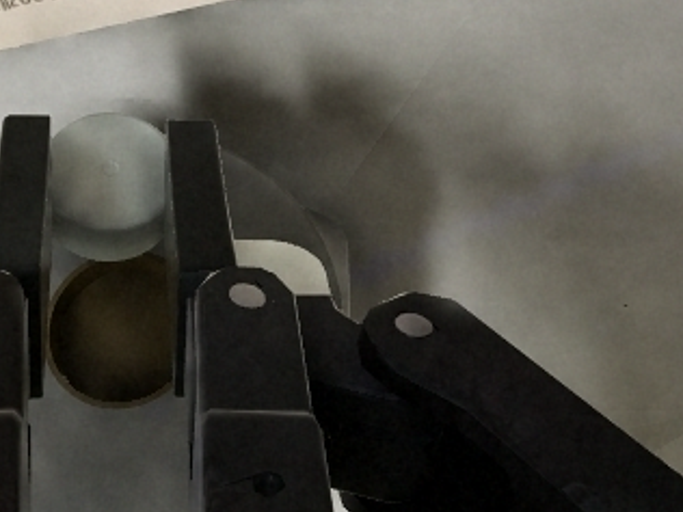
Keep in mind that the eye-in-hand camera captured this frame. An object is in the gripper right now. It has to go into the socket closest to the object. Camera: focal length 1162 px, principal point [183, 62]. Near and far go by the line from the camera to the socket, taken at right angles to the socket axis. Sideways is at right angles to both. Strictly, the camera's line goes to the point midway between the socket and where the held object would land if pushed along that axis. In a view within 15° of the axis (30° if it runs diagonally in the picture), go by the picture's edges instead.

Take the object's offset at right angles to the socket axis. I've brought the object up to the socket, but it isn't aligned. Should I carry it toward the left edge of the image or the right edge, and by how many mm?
The left edge, 8.6 mm
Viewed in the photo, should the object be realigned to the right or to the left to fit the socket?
Left
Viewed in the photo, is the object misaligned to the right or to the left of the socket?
Right
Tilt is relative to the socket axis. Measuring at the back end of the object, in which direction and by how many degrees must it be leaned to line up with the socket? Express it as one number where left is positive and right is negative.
+14°
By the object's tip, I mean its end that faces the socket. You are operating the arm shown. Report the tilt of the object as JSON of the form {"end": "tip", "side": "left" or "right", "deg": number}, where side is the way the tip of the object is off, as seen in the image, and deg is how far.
{"end": "tip", "side": "left", "deg": 14}
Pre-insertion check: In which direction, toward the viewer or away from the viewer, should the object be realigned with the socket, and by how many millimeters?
Toward the viewer, 14.0 mm
